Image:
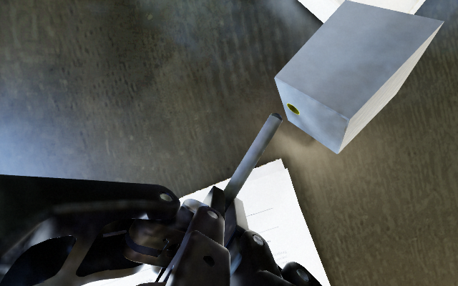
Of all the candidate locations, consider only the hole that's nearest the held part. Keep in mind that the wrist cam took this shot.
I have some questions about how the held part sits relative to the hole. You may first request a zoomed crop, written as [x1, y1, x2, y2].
[220, 70, 320, 170]
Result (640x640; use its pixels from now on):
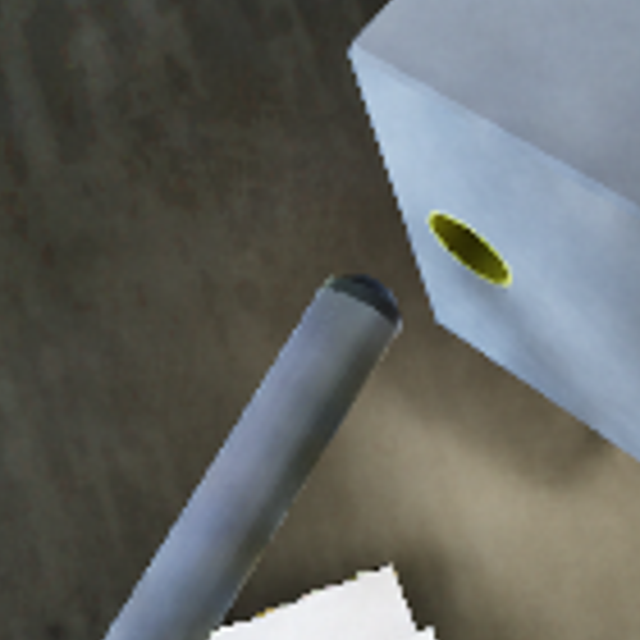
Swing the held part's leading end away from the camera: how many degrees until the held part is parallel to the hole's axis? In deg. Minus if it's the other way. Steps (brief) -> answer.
If it were straight, the held part would be seen about 77° from end-on
It's seen about 72° from end-on
Its rear end leans 77 - 72 = 5° closer to the camera, so its leading end points farther from the camera
Final answer: -5
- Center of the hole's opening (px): (469, 249)
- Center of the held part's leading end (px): (376, 281)
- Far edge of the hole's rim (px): (458, 259)
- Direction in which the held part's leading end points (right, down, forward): [0.53, -0.85, 0.05]
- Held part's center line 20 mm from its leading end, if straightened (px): (234, 434)
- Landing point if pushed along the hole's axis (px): (434, 219)
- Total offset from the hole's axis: 4.3 mm
